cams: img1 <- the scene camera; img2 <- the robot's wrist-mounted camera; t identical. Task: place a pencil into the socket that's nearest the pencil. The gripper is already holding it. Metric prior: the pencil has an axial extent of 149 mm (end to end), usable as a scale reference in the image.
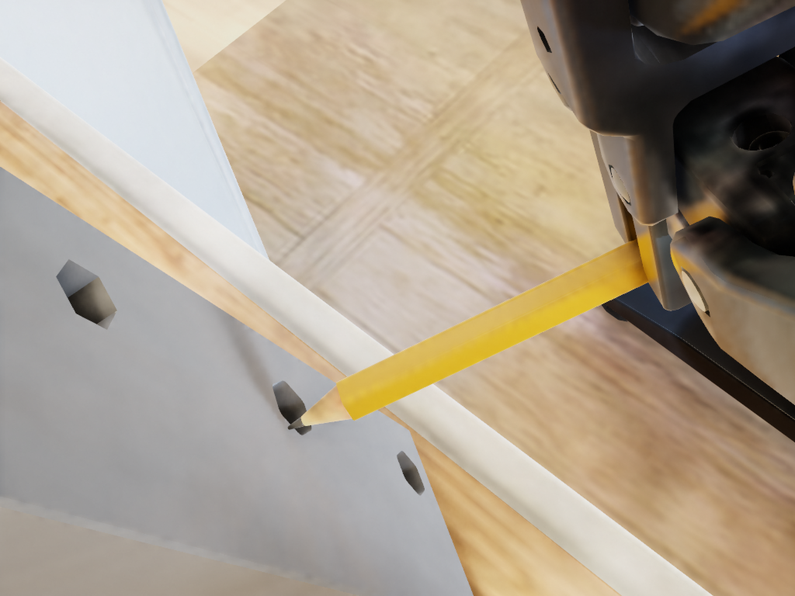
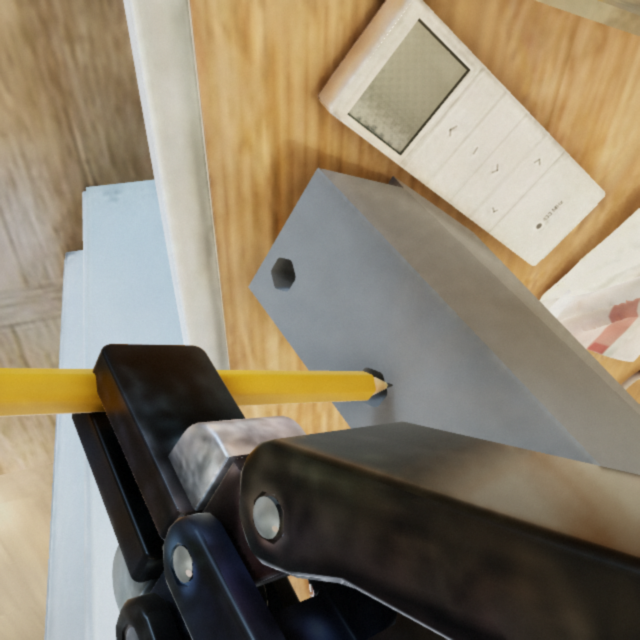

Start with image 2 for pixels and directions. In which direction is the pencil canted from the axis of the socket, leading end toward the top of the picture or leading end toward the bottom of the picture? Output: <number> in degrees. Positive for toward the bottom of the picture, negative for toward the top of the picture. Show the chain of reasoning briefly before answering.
Leading end at [392, 385]
50 mm back along its center line: [253, 387]
If it were straight, that would be at [260, 410]
The difference has a component of 24.0 px toward the top of the picture
At about 4.47 px/mm, that's 24.0 / 4.47 = 5.4 mm
Its tail end leans asin(5.4 / 50) = 6° that way, so its leading end points toward the bottom of the picture
Answer: 6

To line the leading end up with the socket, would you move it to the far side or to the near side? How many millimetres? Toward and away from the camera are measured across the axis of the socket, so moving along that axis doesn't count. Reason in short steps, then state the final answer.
Image 2: leading end at [392, 385], socket at [371, 387]
Image 1: leading end at [288, 428], socket at [292, 407]
Let g be the gap along the axis, d the offset away from image 2's camera, and s the offset downward in image 2
s ≈ 0.5 mm
In image 2 it looks -6.0 mm out along the axis: 0.62 g + 0.78 d = -6.0
In image 1 it looks -2.5 mm out along the axis: 0.93 g + 0.34 d - 0.16 s = -2.5
Solving: g = 0.3 mm, d = -7.9 mm
Answer: far side, 7.9 mm
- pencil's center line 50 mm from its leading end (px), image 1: [548, 304]
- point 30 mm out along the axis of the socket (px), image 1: [429, 325]
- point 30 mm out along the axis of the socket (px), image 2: [299, 400]
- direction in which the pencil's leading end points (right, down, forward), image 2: [0.71, 0.07, 0.70]
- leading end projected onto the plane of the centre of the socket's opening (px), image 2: [392, 385]
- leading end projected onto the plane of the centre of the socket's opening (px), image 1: [286, 429]

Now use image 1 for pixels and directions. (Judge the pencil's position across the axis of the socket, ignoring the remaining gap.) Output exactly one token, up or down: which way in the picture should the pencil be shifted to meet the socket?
up

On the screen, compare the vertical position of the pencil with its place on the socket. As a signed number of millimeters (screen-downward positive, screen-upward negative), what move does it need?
-2.9 mm
